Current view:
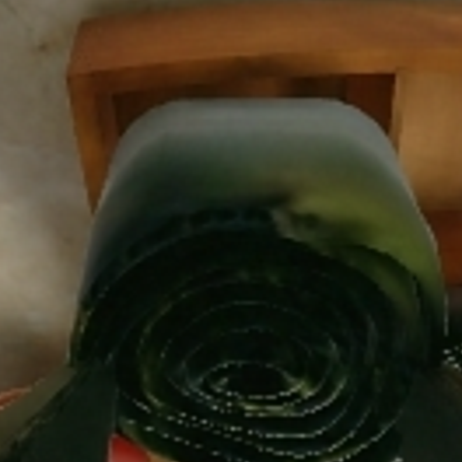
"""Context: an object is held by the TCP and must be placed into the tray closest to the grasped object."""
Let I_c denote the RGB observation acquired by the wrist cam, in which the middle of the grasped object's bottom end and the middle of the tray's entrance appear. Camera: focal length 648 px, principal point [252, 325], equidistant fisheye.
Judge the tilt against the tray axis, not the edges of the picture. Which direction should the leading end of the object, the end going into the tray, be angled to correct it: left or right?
left

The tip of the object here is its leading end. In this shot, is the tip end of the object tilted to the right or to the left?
It's tilted to the right.

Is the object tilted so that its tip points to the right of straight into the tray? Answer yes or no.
yes

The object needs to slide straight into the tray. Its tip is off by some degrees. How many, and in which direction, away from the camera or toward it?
4 degrees, away from the camera.
